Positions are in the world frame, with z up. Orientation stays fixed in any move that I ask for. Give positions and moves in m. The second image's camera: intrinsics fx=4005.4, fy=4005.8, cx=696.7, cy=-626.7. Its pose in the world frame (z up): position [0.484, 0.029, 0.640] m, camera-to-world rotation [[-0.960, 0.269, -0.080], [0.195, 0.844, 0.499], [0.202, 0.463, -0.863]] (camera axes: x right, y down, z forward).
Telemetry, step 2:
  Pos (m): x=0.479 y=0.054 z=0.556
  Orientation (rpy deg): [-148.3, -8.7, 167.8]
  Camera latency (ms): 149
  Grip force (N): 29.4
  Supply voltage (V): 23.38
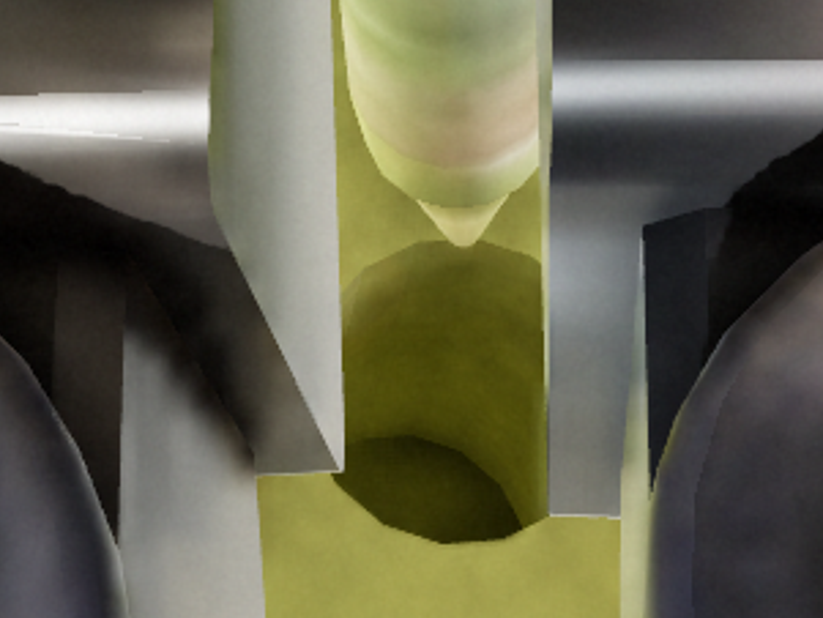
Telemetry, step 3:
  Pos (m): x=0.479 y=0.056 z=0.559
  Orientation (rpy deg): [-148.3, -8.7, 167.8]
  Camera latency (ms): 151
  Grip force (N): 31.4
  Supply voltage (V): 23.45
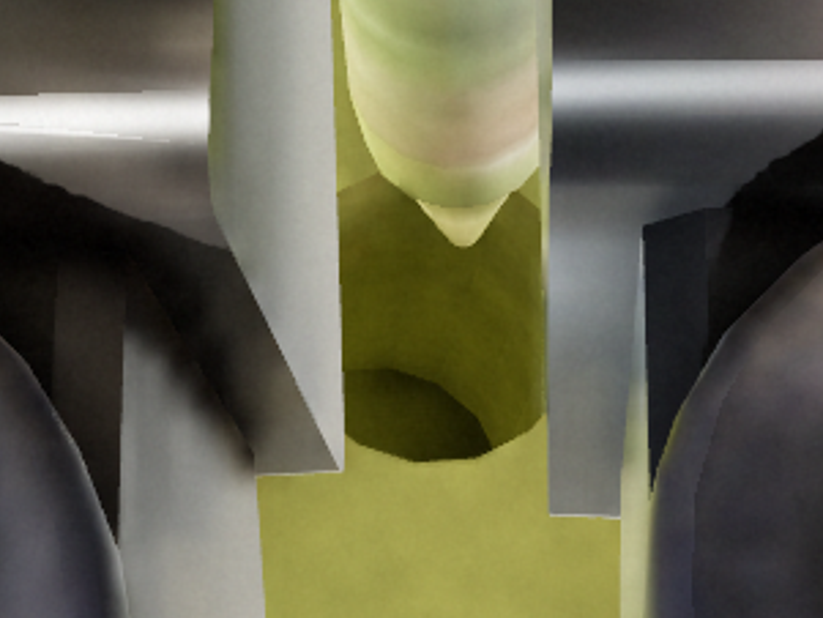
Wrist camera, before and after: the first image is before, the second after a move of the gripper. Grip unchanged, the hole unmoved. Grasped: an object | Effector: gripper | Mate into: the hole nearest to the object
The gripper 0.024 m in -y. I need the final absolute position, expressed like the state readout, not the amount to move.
x=0.479 y=0.032 z=0.559
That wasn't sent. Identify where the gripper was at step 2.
x=0.479 y=0.054 z=0.556
